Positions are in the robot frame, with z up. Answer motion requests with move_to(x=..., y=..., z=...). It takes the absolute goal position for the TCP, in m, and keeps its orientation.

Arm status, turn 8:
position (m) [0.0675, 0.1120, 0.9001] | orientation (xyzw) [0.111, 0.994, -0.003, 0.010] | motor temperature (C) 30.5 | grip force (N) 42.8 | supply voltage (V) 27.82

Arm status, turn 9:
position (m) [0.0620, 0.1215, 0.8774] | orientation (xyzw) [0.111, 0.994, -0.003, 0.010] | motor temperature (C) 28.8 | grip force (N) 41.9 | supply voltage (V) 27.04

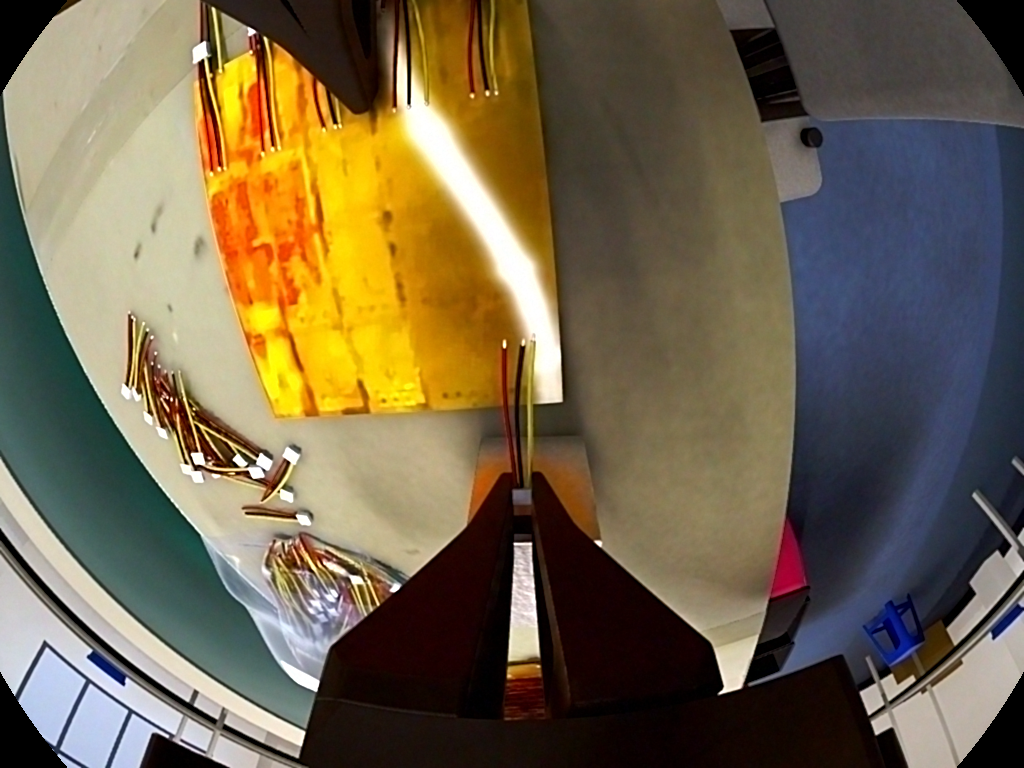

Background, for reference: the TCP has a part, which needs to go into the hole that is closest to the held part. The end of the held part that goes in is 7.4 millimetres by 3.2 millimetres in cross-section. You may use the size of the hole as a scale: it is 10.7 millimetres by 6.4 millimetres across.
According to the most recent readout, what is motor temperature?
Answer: 28.8 C
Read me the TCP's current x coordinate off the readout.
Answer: 0.0620
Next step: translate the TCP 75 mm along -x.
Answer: move_to(x=-0.0130, y=0.1215, z=0.8774)
